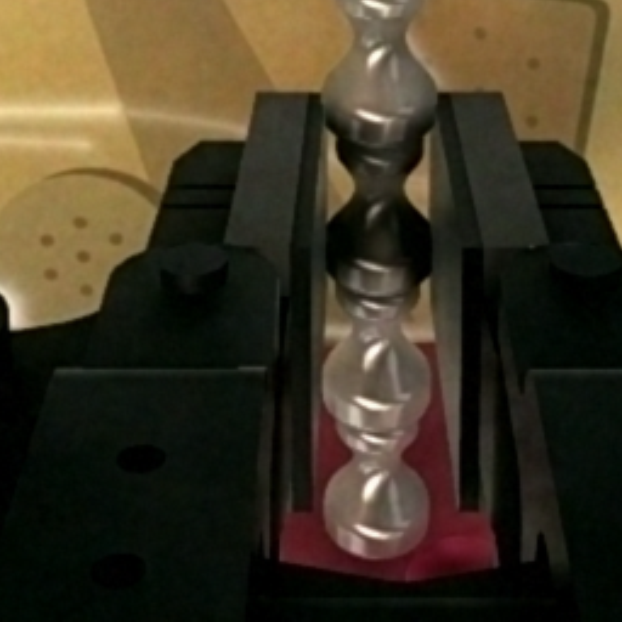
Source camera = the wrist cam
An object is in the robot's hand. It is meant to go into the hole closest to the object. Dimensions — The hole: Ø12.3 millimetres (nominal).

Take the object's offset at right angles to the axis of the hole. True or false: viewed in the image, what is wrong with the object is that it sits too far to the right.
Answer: False

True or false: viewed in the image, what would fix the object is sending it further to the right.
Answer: True

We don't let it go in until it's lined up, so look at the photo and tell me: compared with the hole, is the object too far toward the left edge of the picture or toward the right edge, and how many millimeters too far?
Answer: Toward the left edge, 9 mm

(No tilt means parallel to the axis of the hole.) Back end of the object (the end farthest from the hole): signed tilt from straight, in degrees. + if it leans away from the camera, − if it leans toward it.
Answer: 3°

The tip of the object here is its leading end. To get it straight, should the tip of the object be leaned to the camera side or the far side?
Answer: Lean it 3° to the far side.

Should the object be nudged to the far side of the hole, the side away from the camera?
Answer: No

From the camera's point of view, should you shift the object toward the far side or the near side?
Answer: The near side
